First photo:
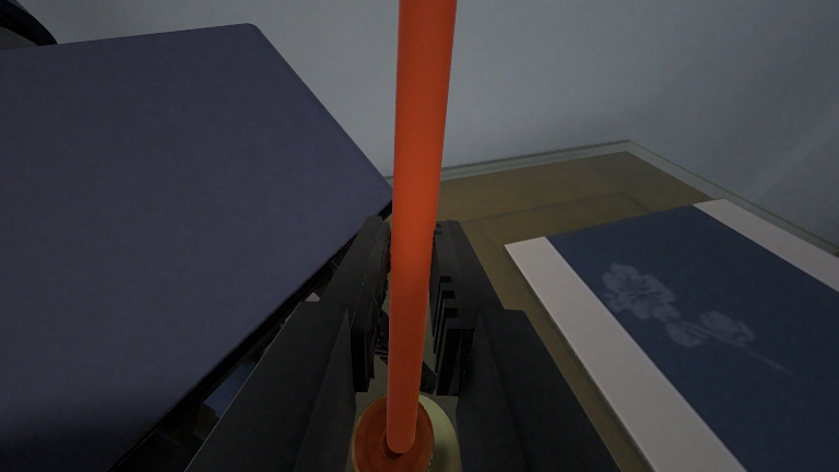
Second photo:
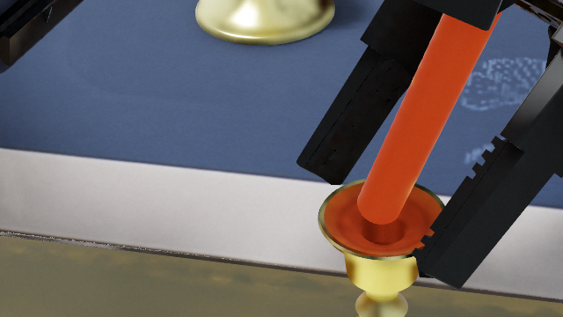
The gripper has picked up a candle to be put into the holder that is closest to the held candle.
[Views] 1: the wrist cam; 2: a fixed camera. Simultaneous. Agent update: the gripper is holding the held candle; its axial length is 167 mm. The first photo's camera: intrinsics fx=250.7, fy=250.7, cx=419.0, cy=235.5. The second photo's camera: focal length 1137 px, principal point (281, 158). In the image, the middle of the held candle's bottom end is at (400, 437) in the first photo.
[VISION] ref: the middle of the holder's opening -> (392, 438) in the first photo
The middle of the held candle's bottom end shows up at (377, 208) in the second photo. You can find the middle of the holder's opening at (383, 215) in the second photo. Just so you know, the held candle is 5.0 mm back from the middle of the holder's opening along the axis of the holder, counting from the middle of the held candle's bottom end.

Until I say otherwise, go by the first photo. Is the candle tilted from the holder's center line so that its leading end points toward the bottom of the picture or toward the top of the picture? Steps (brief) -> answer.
Leading end at (400, 437)
50 mm back along its center line: (406, 349)
If it were straight, that would be at (383, 410)
The difference has a component of 64.3 px toward the top of the picture
At about 3.72 px/mm, that's 64.3 / 3.72 = 17.3 mm
Its tail end leans asin(17.3 / 50) = 20° that way, so its leading end points toward the bottom of the picture
Answer: down
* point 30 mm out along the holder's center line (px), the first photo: (382, 426)
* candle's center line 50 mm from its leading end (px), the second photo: (440, 79)
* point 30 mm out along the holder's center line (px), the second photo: (385, 121)
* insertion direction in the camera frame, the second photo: [0.04, 0.82, 0.58]
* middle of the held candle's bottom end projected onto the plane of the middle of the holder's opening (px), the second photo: (377, 223)
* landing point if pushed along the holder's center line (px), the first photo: (401, 439)
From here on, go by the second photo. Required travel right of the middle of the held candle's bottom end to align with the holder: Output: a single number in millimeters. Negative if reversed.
1.7
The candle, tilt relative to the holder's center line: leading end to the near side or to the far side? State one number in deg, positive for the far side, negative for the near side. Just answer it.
14
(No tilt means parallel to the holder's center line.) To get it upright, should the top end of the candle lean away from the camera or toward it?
away
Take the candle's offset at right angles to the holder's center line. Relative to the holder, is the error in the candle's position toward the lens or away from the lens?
Toward the lens
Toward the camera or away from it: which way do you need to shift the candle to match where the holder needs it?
Away
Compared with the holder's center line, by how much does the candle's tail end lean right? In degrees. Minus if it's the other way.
16
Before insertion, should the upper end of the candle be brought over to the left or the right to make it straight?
left
